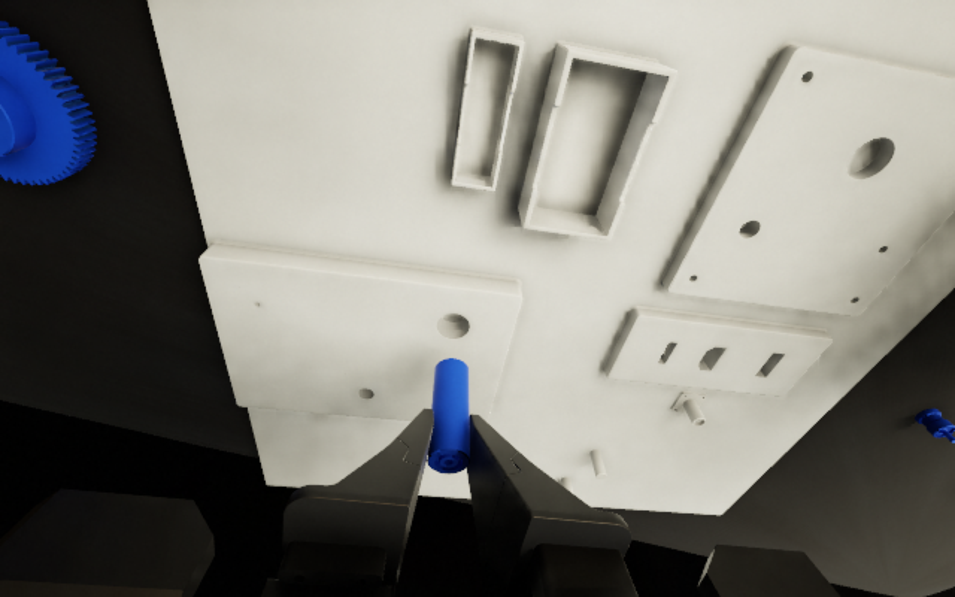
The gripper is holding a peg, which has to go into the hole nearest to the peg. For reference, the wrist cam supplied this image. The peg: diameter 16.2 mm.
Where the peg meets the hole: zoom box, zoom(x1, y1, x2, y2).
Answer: zoom(330, 270, 590, 530)
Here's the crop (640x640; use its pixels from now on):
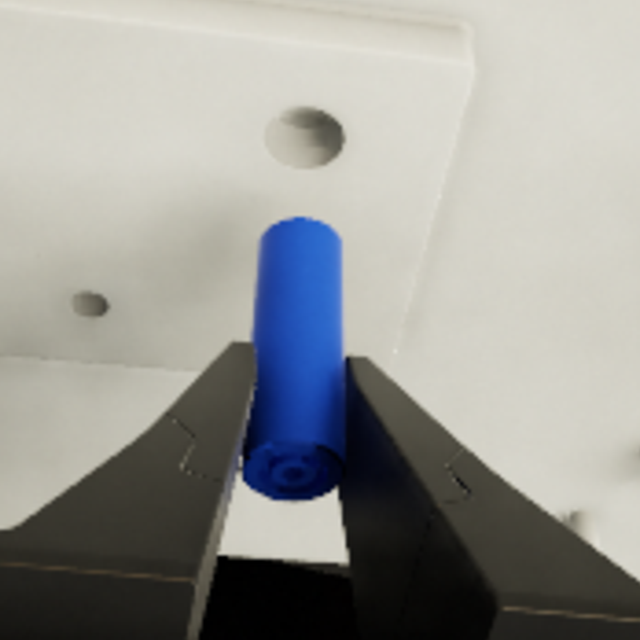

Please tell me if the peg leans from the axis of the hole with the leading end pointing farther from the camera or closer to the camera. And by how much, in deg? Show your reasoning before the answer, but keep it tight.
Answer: If it were straight, the peg would be seen about 46° from end-on
It's seen about 45° from end-on
Its back end leans 46 - 45 = 1° closer to the camera, so its leading end points farther from the camera
=> 1° farther

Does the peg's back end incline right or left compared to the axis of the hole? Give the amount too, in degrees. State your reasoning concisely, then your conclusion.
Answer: Leading end at [300, 246]
30 mm back along its center line: [296, 374]
If it were straight, that would be at [295, 376]
The difference has a component of 0.7 px right
At about 5.94 px/mm, that's 0.7 / 5.94 = 0.1 mm
Its back end leans asin(0.1 / 30) = 0° that way
=> 0°

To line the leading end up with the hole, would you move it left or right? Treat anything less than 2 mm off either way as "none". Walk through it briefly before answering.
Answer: Leading end at [300, 246], hole at [303, 139]
Gap along the axis ≈ 24.9 mm
Pushed straight in, it lands at [304, 159]
Its miss has a component of 1.0 px right
Scale that way ≈ 4.77 px/mm
Offset = 1.0 / 4.77 = 0.2 mm
=> none

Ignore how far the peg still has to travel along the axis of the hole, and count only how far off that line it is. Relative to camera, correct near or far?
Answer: Near

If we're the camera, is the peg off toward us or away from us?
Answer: away from us
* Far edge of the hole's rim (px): [302, 169]
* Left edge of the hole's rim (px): [263, 137]
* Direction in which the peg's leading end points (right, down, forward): [-0.03, -0.58, 0.81]
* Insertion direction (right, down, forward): [-0.02, -0.60, 0.80]
